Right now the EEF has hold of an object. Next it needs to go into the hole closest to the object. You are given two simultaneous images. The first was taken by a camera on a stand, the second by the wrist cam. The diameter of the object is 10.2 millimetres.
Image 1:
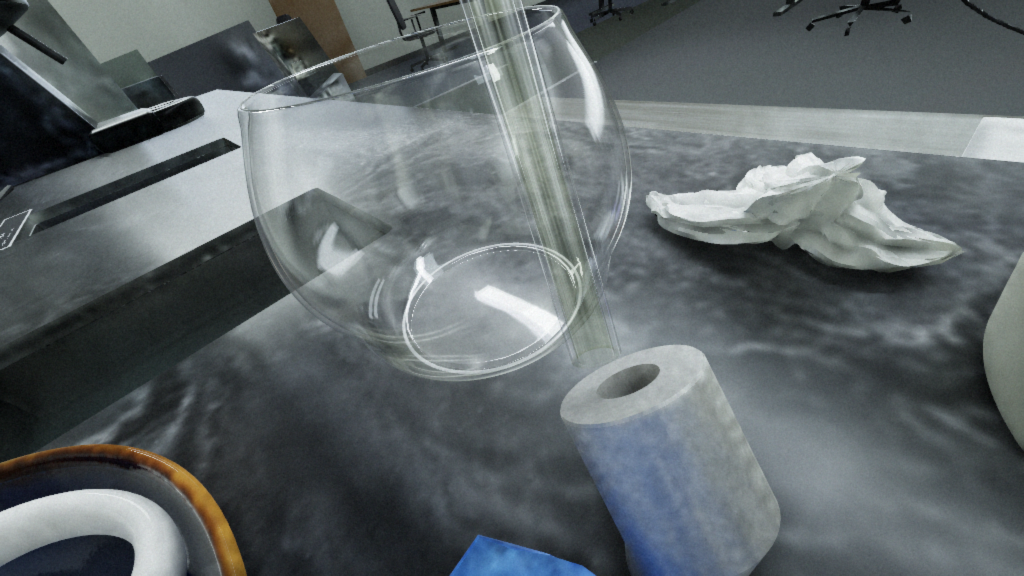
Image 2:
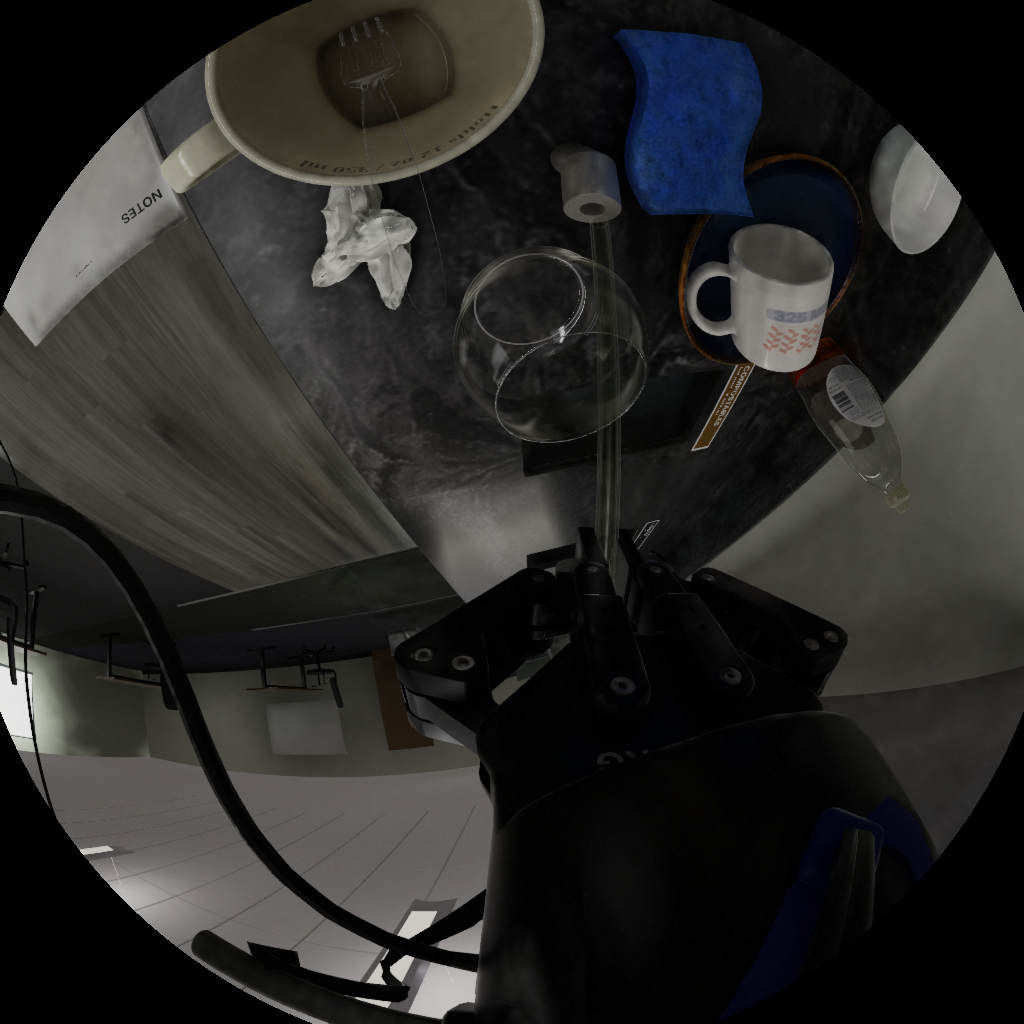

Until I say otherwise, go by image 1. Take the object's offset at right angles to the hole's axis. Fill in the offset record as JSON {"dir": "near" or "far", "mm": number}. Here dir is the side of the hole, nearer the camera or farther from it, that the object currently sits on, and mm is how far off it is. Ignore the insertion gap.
{"dir": "near", "mm": 1}
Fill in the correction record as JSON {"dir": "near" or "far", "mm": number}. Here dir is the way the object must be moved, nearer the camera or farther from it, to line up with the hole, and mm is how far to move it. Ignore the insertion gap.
{"dir": "far", "mm": 1}
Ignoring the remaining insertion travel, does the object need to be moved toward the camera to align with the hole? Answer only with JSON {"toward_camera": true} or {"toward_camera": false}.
{"toward_camera": false}
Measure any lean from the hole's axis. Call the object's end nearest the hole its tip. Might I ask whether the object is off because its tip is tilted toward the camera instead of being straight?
No
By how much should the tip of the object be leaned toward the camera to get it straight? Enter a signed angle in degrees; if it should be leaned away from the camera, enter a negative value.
8°
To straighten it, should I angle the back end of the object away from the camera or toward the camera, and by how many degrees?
Away from the camera, 8 degrees
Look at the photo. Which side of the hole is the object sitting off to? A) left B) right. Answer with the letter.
A
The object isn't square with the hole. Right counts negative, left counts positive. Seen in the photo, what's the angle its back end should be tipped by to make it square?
10°
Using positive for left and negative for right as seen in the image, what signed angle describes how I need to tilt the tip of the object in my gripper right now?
-10°
